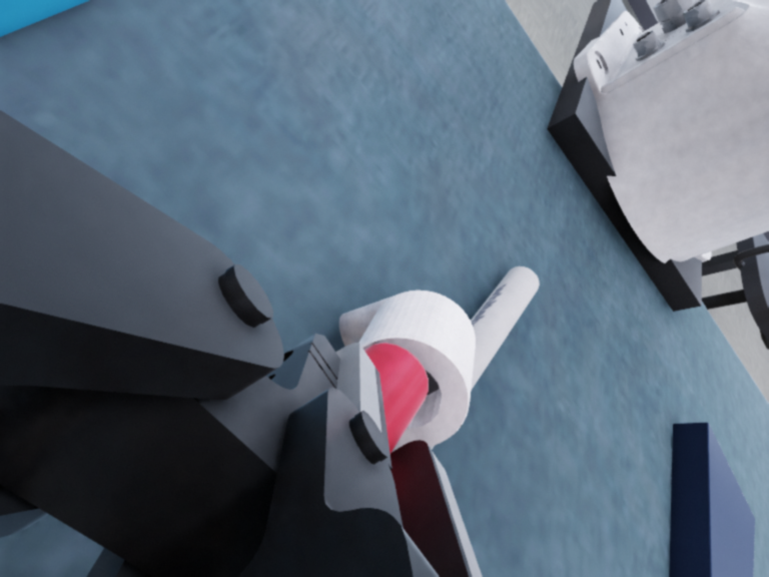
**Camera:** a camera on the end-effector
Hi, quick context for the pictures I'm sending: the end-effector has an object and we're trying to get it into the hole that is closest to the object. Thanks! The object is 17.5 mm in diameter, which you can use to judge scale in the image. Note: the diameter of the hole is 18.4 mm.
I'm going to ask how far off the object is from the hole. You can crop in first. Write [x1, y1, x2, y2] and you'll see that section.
[280, 280, 470, 470]
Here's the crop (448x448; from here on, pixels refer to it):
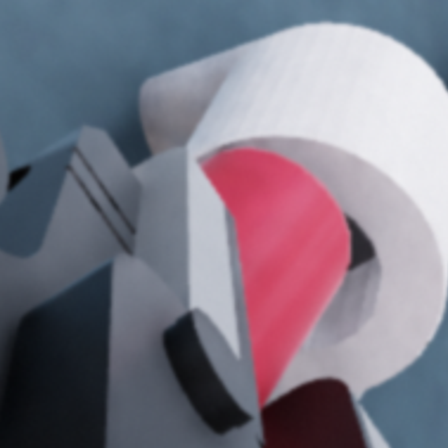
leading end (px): [270, 221]
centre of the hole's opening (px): [291, 272]
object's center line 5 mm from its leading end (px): [248, 250]
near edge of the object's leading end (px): [291, 151]
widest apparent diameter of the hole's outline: 183 px
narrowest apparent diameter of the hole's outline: 152 px
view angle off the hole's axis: 35 deg
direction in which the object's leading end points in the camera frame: [0.44, -0.40, 0.80]
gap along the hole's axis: 3.0 mm
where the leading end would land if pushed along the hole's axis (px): [276, 206]
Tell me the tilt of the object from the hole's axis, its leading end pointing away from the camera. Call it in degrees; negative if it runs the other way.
-9
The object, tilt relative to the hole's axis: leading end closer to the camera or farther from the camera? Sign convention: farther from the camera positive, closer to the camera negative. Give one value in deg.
-9
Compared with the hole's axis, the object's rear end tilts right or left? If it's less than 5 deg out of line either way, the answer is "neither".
left
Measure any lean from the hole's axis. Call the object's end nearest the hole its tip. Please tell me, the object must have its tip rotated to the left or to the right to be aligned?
To the left.
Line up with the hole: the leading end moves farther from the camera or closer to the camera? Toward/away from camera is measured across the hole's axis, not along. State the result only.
farther
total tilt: 14 deg
